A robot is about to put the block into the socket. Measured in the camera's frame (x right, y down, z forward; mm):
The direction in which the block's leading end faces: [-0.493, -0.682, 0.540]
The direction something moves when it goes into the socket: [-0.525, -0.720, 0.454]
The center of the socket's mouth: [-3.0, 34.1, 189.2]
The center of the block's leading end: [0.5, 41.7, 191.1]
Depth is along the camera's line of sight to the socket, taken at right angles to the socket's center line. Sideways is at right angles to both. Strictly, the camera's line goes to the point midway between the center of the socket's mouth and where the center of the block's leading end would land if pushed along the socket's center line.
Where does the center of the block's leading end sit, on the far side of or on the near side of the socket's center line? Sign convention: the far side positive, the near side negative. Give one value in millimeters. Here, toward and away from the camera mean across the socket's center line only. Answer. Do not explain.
5.6

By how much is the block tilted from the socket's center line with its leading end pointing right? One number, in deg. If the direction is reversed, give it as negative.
1

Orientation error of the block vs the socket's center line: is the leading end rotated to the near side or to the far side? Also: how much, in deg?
far side, 6°
